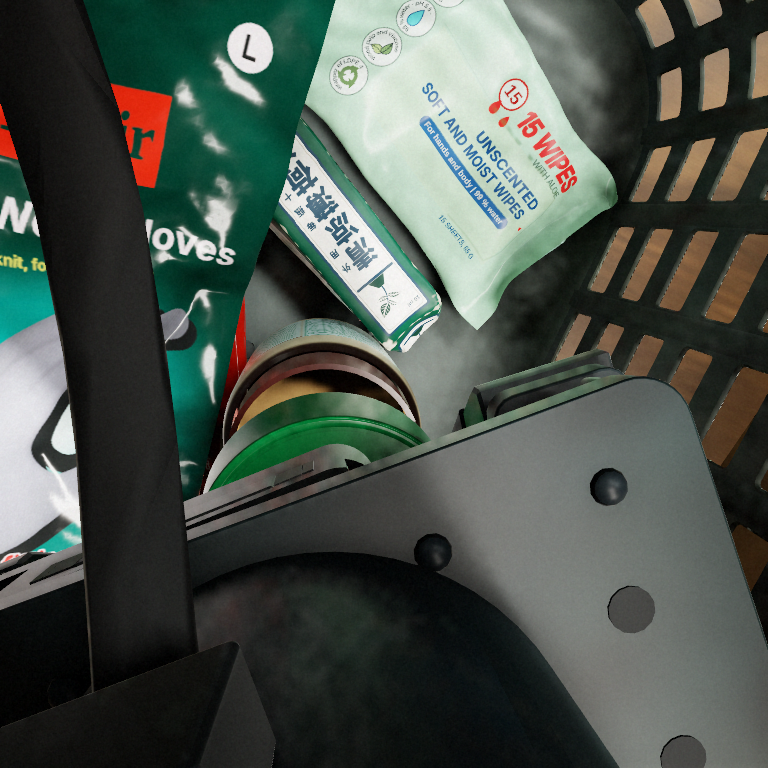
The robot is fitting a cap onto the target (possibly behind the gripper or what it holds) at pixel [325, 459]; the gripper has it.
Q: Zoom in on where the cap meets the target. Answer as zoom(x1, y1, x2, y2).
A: zoom(160, 230, 590, 660)
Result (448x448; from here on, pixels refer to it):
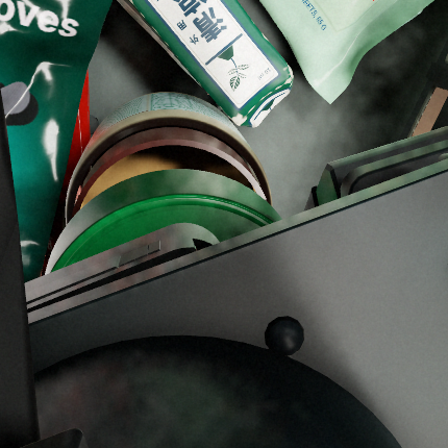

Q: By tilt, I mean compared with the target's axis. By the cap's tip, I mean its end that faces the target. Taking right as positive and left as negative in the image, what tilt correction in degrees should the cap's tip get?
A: 2°

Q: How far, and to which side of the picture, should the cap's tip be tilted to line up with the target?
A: 2° to the right
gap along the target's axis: 23 mm
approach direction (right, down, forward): [-0.12, -0.23, 0.97]
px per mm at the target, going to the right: 3.5

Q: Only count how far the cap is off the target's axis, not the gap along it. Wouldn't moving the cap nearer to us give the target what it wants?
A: Yes

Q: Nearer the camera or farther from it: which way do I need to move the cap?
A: Nearer the camera.
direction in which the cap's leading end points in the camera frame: [-0.15, -0.24, 0.96]
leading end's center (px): (176, 294)
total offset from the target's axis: 7 mm
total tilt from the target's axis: 2°
